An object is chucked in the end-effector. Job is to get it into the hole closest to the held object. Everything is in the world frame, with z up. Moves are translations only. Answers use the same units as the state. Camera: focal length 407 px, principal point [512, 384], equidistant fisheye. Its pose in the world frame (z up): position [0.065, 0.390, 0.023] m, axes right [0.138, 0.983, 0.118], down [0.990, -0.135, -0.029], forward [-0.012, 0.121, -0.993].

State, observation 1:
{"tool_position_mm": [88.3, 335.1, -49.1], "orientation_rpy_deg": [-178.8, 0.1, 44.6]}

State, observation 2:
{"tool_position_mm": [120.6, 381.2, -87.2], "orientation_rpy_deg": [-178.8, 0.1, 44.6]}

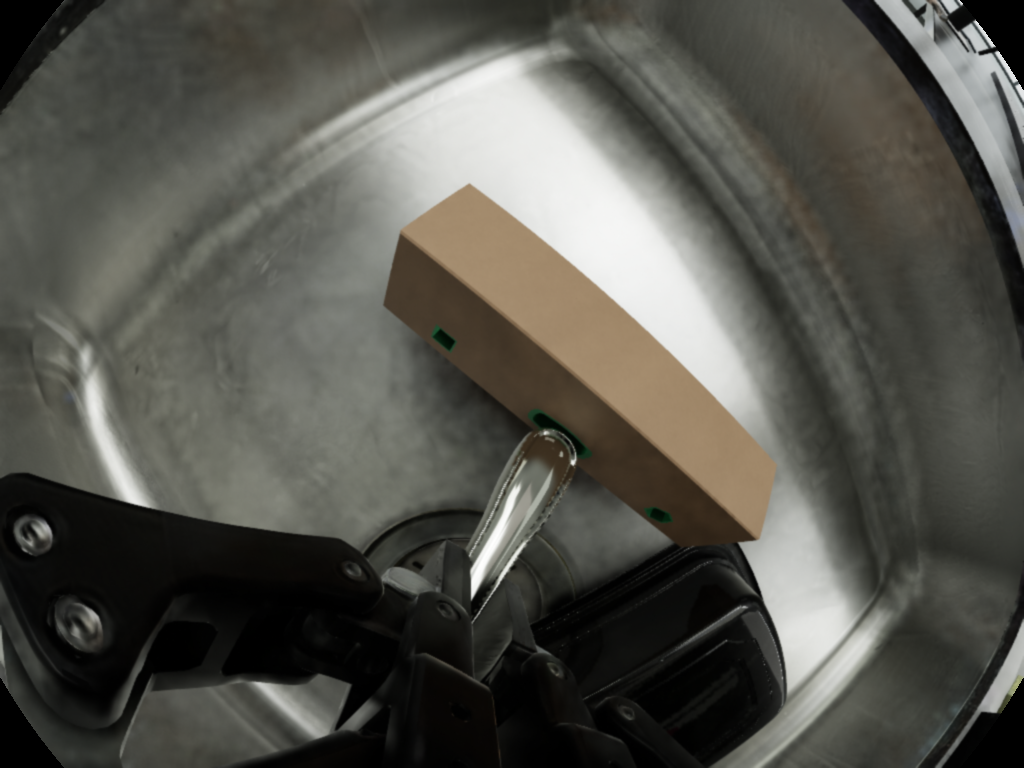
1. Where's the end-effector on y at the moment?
381.2
